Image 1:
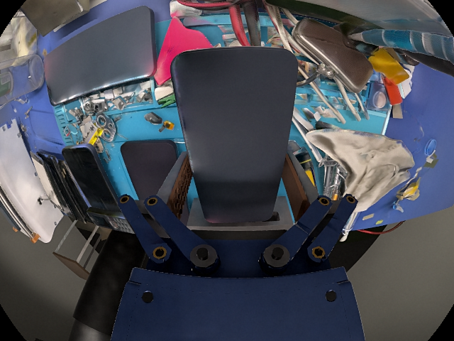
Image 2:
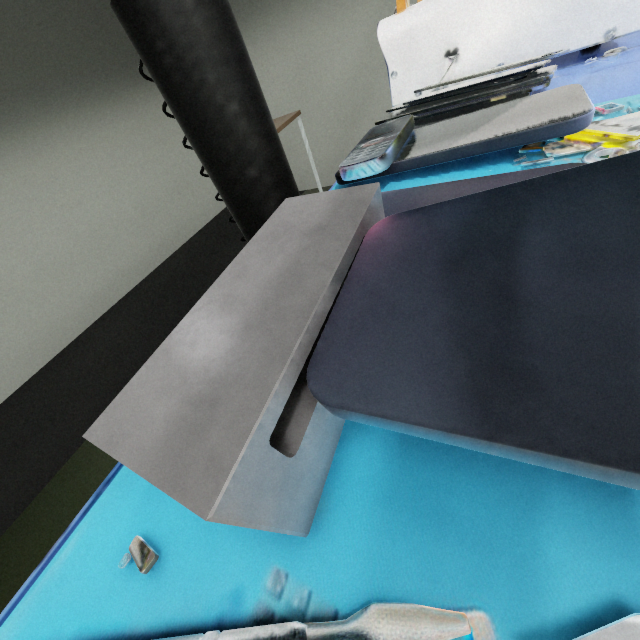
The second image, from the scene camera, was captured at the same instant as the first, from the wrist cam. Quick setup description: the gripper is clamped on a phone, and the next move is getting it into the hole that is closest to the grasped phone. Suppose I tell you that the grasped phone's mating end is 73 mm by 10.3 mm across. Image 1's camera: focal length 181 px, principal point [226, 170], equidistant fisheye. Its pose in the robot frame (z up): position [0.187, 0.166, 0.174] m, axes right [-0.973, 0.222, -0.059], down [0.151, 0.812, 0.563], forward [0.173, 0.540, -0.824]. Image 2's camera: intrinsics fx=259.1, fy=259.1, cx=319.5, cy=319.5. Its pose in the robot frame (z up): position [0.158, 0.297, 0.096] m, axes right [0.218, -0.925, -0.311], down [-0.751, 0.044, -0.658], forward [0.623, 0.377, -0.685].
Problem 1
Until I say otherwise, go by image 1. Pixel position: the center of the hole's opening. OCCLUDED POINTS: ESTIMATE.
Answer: [245, 217]

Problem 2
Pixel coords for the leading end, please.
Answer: [238, 219]

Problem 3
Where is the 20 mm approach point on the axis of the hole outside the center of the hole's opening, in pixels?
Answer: [246, 205]

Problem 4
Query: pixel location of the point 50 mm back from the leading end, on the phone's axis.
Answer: [237, 190]

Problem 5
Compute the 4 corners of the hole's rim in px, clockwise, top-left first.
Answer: [212, 212], [278, 211], [280, 220], [211, 222]

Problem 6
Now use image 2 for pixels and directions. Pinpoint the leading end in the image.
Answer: [346, 297]

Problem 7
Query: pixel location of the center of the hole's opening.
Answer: [336, 326]

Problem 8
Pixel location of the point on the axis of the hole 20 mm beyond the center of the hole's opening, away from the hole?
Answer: [401, 332]

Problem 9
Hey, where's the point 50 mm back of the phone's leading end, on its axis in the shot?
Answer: [557, 281]

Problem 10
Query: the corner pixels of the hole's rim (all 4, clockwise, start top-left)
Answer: [365, 234], [372, 265], [293, 461], [267, 443]

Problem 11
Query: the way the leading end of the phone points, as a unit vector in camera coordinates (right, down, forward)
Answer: [-0.81, 0.02, 0.58]

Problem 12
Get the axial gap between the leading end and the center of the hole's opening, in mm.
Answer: 1.8 mm

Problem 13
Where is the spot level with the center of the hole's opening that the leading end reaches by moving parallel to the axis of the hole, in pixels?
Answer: [341, 297]

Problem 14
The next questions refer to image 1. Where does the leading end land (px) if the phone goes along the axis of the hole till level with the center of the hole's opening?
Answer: [238, 220]

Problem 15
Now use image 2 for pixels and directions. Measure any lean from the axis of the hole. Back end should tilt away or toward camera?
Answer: away

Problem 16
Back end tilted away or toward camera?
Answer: toward

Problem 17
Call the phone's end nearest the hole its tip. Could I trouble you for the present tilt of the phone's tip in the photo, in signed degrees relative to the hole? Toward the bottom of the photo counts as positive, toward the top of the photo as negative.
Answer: +6°

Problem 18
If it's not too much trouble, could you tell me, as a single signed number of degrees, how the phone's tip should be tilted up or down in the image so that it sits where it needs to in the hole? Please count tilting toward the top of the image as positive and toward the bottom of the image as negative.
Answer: +6°

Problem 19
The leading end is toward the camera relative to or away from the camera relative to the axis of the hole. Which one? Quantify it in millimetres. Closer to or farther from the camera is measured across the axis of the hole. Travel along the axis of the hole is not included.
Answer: Away, 2.5 mm

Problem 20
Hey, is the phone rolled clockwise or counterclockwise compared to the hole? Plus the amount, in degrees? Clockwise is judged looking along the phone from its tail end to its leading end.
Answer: Counterclockwise, 1 deg

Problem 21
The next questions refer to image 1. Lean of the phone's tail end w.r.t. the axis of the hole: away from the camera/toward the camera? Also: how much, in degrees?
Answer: Toward, 9 deg

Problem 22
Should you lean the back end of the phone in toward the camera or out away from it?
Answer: away
